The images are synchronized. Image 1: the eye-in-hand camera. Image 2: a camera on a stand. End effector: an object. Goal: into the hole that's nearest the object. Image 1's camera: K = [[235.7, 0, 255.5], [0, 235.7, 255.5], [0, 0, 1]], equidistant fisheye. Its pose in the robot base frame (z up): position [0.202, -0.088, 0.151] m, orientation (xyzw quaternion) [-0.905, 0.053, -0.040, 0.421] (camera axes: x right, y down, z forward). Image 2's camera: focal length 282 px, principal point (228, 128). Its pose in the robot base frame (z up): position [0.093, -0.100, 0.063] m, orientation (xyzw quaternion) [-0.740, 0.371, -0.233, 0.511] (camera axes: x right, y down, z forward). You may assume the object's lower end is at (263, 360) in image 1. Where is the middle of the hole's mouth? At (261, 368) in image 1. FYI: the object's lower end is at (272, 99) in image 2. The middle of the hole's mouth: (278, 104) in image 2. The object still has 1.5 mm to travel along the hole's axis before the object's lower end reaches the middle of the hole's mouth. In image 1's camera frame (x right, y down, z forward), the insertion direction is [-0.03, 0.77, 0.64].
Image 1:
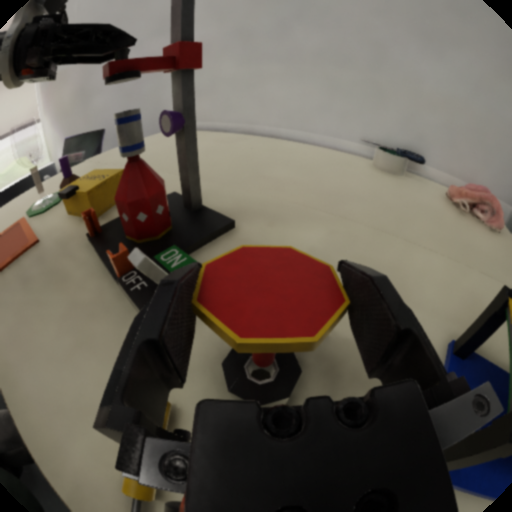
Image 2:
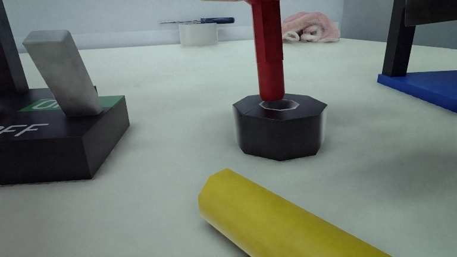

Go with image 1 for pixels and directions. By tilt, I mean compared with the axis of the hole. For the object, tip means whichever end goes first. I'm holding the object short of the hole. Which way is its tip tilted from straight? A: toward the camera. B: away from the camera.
A

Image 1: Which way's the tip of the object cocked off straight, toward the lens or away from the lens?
Toward

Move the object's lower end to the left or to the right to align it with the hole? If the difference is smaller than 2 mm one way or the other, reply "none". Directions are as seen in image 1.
none

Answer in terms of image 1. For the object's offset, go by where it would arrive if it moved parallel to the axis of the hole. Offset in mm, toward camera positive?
-5 mm
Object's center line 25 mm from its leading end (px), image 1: (266, 334)
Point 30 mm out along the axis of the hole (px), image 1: (264, 344)
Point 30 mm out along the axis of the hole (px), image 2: (280, 42)
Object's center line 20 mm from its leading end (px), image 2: (269, 59)
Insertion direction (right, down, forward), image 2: [0.03, 0.93, 0.37]
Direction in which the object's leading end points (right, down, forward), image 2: [0.12, 0.96, 0.27]
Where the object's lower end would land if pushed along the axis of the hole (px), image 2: (272, 102)
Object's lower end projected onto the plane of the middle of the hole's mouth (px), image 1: (262, 361)

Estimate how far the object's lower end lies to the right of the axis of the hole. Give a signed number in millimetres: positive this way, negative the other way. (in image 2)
-3

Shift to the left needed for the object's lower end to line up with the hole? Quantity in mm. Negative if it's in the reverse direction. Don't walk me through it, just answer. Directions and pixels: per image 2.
-3
